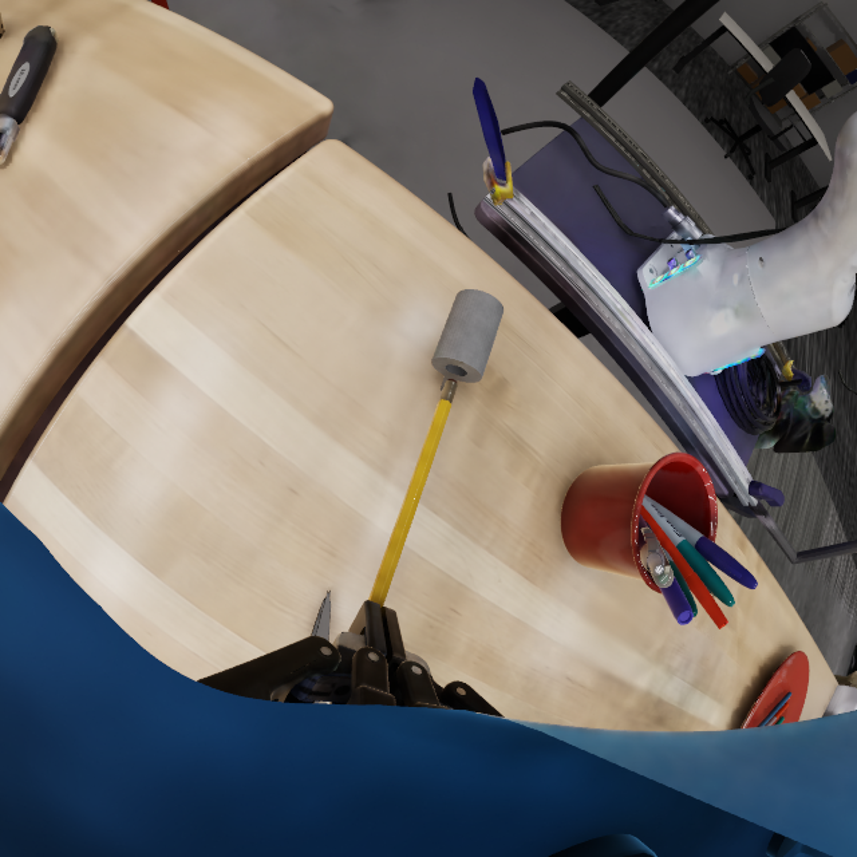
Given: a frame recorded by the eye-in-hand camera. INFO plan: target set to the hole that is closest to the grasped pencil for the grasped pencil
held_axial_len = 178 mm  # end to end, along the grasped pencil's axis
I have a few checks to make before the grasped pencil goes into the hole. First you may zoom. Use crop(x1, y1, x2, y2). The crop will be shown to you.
crop(380, 330, 520, 470)
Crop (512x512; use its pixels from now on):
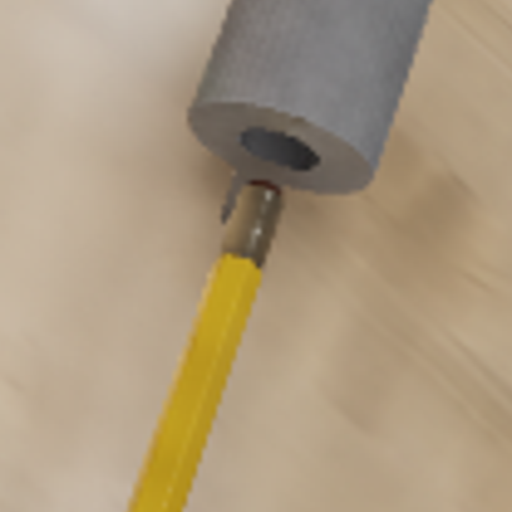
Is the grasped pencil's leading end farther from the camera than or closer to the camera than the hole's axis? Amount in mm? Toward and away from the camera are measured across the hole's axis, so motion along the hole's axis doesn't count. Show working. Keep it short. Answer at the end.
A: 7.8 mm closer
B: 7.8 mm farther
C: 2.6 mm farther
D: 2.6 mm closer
Leading end at [265, 189], hole at [279, 149]
Gap along the axis ≈ 4.0 mm
Pushed straight in, it lands at [273, 167]
Its miss has a component of 18.5 px farther from the camera
Scale that way ≈ 2.37 px/mm
Offset = 18.5 / 2.37 = 7.8 mm
So: B
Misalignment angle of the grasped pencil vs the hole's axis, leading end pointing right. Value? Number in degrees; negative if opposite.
0
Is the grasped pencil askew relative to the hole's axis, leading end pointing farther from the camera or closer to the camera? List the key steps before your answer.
If it were straight, the grasped pencil would be seen about 70° from end-on
It's seen about 57° from end-on
Its rear end leans 70 - 57 = 13° closer to the camera, so its leading end points farther from the camera
So: Farther
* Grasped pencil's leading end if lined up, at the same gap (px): [271, 173]
